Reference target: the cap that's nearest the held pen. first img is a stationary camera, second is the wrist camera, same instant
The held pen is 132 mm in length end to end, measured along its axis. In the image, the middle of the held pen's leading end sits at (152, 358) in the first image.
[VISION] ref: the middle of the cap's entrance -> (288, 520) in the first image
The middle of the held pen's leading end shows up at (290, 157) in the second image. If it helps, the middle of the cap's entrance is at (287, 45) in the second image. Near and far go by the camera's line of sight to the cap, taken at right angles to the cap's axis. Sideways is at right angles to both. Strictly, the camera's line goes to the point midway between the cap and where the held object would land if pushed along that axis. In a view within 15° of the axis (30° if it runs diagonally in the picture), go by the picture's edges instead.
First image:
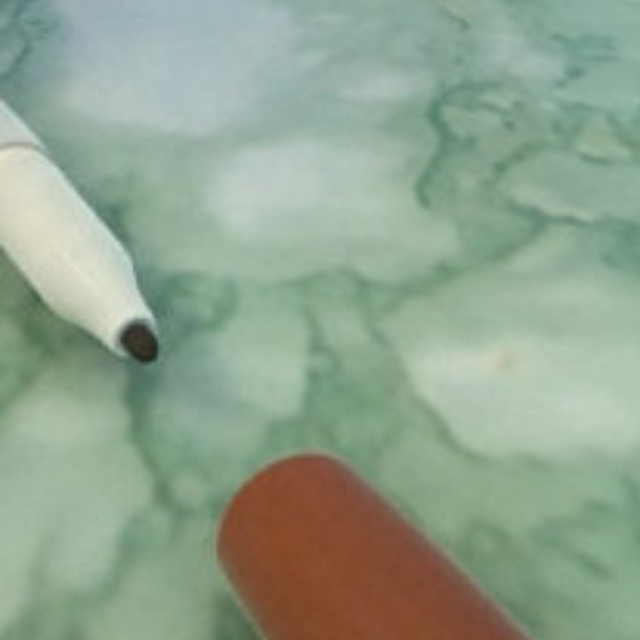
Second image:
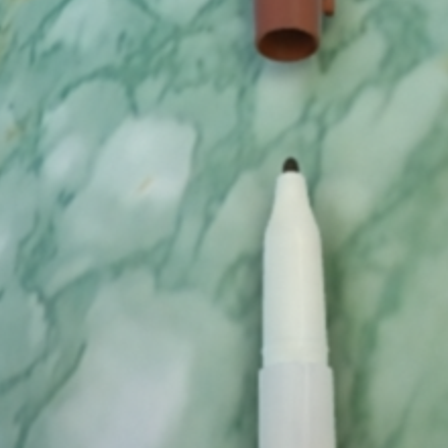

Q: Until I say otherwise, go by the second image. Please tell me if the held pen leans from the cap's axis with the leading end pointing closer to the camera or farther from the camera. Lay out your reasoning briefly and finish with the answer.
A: If it were straight, the held pen would be seen about 63° from end-on
It's seen about 61° from end-on
Its tail end leans 63 - 61 = 2° closer to the camera, so its leading end points farther from the camera
Answer: farther
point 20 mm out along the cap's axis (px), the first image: (160, 365)
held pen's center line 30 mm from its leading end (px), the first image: (22, 199)
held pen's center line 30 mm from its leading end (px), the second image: (295, 351)
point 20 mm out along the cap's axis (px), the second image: (289, 154)
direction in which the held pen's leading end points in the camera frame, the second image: [-0.02, -0.96, 0.27]
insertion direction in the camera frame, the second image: [-0.02, -0.97, 0.23]
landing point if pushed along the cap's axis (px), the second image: (288, 44)
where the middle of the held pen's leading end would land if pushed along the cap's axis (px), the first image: (283, 519)
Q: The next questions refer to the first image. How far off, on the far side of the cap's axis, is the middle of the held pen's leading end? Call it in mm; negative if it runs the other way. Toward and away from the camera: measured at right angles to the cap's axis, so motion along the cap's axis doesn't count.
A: -0.4
